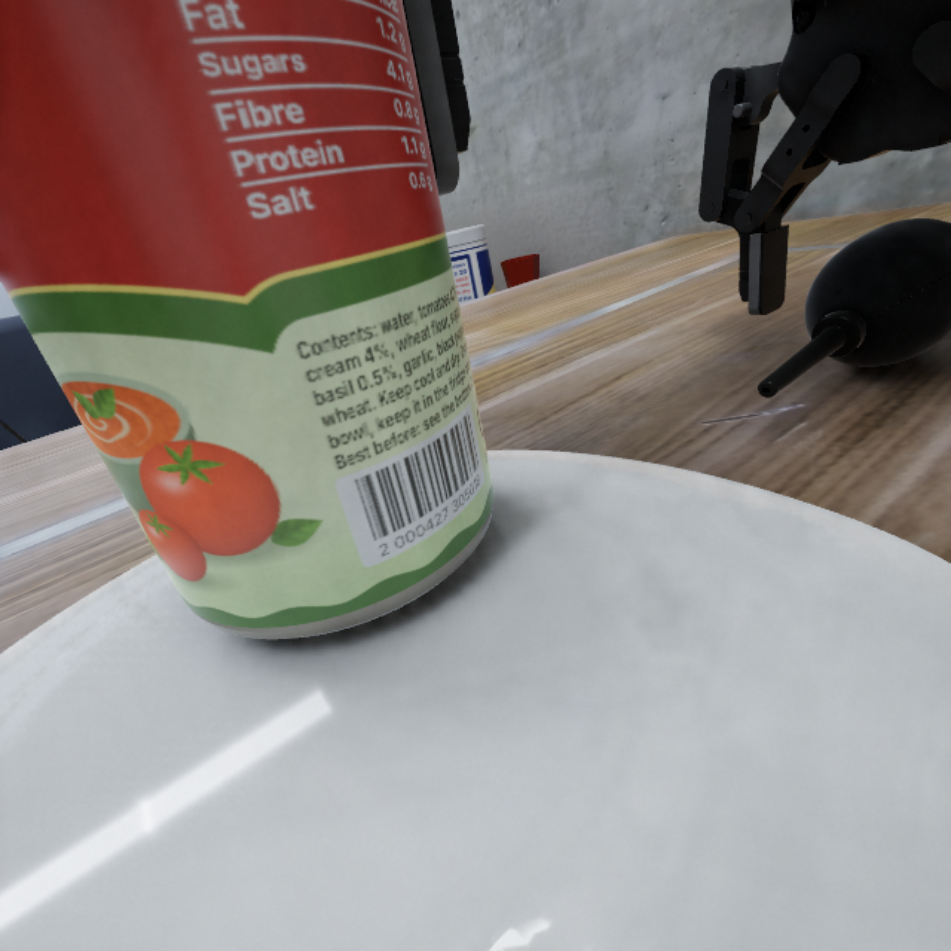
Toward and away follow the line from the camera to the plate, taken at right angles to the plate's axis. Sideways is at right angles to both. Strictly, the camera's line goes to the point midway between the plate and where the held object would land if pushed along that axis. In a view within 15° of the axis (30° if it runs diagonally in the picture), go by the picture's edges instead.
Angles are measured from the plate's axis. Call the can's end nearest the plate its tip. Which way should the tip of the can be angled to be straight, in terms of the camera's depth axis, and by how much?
Toward the camera, 2°
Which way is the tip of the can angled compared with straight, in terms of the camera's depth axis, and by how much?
Away from the camera, 2°
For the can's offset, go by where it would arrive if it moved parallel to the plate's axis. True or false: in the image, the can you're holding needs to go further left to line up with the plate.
True
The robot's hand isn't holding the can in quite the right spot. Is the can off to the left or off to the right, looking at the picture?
It's off to the right.
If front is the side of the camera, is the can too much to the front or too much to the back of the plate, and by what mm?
Too much to the back, 22.4 mm.
